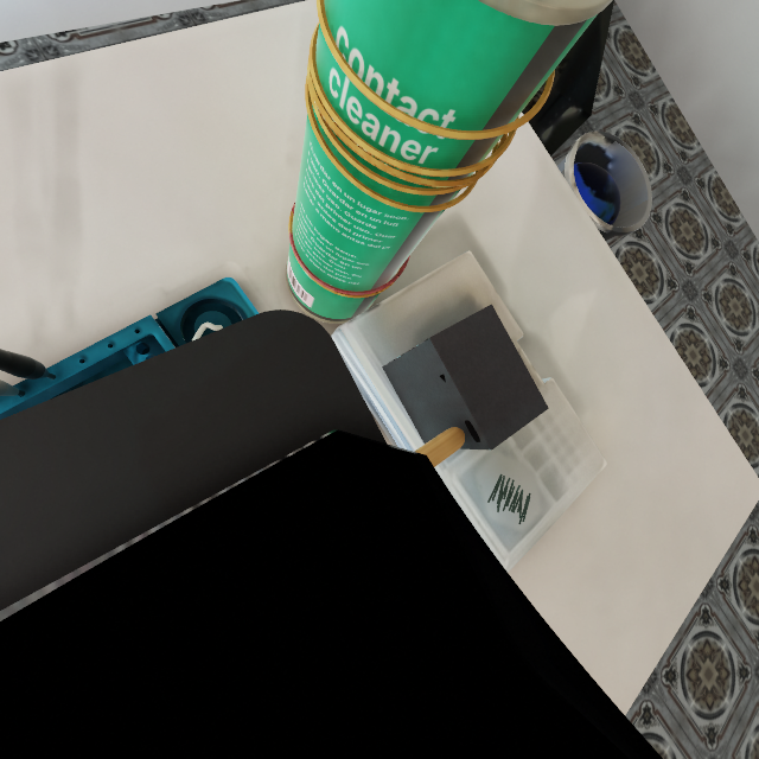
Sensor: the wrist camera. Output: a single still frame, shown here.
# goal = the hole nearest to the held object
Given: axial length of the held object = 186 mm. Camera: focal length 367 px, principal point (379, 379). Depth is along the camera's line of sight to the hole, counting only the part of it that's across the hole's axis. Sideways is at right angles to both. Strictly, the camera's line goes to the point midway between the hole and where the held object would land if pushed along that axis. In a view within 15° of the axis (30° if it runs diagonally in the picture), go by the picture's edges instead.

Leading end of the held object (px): (462, 432)
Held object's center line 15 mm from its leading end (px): (439, 448)
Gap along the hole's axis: 3.1 mm
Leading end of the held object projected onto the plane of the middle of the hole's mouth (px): (467, 429)

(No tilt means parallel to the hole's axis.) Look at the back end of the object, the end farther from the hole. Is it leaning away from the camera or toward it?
Toward it

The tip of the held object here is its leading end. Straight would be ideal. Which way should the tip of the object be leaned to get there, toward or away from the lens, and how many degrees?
Toward the lens, 8°

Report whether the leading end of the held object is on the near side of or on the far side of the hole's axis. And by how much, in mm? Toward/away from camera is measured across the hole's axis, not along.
Far side, 2.7 mm

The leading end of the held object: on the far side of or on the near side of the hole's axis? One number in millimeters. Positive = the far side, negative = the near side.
2.7
